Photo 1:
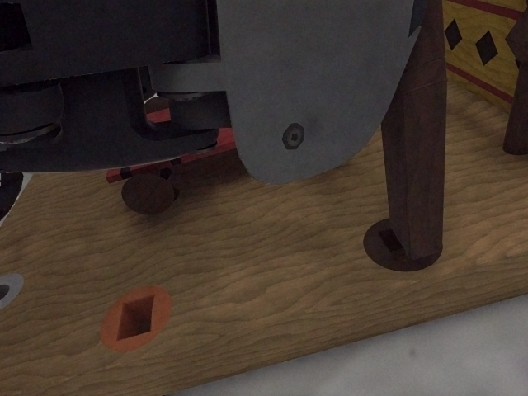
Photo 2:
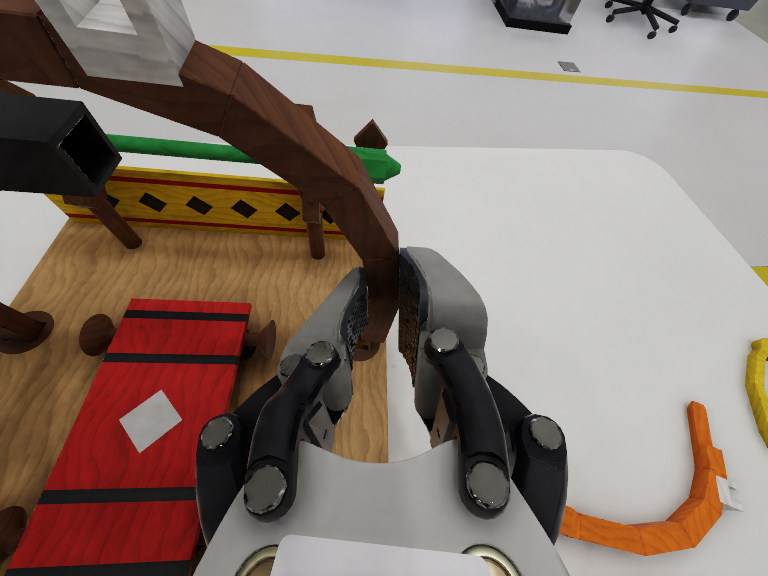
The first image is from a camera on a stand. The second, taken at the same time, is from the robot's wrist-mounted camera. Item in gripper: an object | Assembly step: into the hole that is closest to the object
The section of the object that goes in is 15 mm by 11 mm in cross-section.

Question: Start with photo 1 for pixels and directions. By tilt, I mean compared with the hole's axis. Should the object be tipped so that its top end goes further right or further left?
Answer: right
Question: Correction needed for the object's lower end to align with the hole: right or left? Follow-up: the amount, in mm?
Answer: left, 4.7 mm
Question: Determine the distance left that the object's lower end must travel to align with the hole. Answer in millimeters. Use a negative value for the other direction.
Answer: 4.7
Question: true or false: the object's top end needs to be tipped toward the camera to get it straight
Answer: false
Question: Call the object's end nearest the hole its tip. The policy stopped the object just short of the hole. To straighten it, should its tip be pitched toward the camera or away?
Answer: Its tip should be pitched toward the camera.
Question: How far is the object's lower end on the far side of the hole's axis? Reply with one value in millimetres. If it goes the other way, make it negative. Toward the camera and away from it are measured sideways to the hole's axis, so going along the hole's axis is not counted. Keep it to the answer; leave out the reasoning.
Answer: -6.5
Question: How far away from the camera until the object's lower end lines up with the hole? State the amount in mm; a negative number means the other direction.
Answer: 6.5
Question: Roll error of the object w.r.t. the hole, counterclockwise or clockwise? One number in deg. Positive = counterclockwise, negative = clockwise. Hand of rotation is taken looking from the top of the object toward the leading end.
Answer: 0
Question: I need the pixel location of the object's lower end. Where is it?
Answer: (415,243)
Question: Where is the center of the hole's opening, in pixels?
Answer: (401,242)
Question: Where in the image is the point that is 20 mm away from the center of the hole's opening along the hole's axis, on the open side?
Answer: (402,202)
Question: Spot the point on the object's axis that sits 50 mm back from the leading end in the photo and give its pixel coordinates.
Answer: (410,117)
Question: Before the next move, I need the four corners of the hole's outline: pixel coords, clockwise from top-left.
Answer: (377,232), (407,224), (427,253), (395,261)
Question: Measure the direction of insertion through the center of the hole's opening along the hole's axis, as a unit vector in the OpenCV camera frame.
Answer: [0.22, 0.76, 0.61]
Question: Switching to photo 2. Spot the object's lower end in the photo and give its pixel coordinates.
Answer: (372,336)
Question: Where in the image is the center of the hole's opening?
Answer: (359,340)
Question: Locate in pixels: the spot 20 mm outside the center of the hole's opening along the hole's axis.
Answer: (361,329)
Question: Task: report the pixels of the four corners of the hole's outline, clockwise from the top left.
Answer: (348,332), (371,333), (371,349), (347,349)
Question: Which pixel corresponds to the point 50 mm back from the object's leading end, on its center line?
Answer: (380,305)
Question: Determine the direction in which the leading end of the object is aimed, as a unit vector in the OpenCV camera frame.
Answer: [-0.12, 0.45, 0.89]
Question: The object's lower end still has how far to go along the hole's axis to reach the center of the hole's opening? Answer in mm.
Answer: 6.8 mm
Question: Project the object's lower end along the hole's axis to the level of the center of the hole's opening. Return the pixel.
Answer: (371,339)
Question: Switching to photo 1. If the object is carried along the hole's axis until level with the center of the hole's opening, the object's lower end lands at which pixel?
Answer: (414,256)
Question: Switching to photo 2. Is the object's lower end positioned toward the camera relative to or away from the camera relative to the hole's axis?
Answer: away
